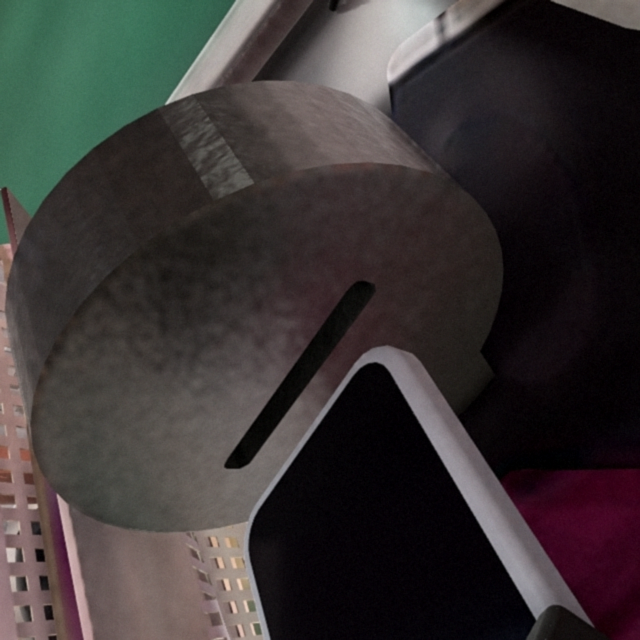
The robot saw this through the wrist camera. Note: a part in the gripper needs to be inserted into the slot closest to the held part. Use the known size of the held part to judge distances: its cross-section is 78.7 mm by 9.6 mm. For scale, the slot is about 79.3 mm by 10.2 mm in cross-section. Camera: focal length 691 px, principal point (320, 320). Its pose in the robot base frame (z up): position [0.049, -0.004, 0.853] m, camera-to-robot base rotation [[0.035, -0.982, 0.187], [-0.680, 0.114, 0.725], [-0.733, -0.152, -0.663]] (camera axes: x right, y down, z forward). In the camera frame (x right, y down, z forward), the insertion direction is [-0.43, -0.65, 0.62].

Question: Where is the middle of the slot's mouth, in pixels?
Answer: (295, 382)
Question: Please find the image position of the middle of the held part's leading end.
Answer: (313, 438)
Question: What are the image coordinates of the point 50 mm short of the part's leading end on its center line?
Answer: (379, 600)
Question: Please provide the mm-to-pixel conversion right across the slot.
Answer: 3.3
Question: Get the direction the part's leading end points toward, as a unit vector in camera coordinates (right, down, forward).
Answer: [-0.29, -0.57, 0.76]
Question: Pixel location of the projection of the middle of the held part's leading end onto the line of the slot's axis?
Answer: (328, 441)
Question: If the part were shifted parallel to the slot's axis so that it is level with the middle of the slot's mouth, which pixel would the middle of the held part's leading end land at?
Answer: (280, 378)
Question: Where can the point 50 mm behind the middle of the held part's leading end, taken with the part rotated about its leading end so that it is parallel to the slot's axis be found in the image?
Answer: (406, 605)
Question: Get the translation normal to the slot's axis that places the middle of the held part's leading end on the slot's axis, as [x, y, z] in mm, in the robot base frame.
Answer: [-0.7, 0.7, -6.6]
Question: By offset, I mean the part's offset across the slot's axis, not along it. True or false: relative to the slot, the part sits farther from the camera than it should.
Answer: False
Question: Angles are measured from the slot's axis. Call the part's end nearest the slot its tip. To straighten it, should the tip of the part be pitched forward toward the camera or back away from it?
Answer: The tip should be pitched forward toward the camera.
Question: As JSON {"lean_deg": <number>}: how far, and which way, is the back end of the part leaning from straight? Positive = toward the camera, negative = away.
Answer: {"lean_deg": 11}
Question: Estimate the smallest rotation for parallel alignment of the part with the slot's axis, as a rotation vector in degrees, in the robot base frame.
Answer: [8, -9, -3]
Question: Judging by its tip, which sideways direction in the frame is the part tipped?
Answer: Right
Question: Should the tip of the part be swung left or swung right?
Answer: It should be swung left.
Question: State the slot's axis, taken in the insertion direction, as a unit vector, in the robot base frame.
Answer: [0.74, 0.67, 0.00]
